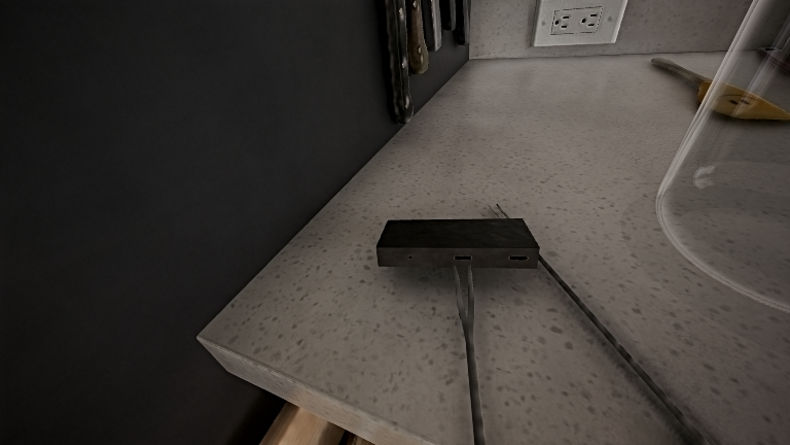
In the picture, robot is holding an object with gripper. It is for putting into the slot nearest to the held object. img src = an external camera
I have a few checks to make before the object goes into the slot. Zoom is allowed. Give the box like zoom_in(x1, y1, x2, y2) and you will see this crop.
zoom_in(370, 200, 500, 330)
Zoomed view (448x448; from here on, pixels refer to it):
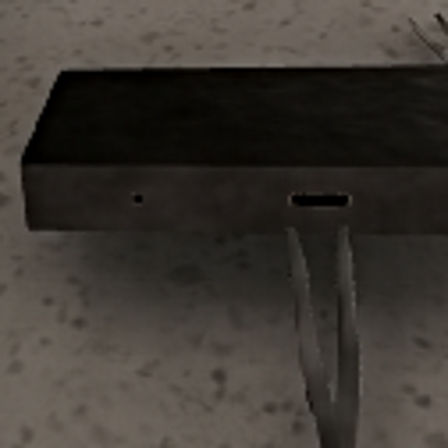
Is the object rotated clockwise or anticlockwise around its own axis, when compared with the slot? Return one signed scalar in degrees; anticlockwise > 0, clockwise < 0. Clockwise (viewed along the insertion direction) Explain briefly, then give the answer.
Across its leading end, its midline runs from x=287, y=229 to x=346, y=227
Matched to the slot, that would run from x=287, y=228 to x=346, y=228
So it's rolled about 2° anticlockwise
Answer: +2
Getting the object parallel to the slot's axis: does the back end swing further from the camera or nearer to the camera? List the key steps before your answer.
If it were straight, the object would be seen about 32° from end-on
It's seen about 42° from end-on
Its back end leans 42 - 32 = 10° further from the camera, so its leading end points nearer to the camera
Answer: Nearer
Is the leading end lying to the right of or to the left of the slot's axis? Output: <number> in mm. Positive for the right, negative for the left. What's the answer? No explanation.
-0.7
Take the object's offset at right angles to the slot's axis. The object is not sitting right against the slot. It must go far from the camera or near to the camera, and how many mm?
Far from the camera, by 6.7 mm.
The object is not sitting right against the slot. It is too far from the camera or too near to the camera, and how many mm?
Too near to the camera, by 6.7 mm.
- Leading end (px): x=316, y=228
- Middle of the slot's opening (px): x=319, y=200
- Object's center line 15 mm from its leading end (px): x=326, y=322
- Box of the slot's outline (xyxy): [290, 193, 349, 206]
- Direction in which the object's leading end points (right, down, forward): [0.12, -0.55, 0.83]
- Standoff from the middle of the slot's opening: 18.2 mm
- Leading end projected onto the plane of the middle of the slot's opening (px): x=310, y=157
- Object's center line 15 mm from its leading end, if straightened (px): x=323, y=303
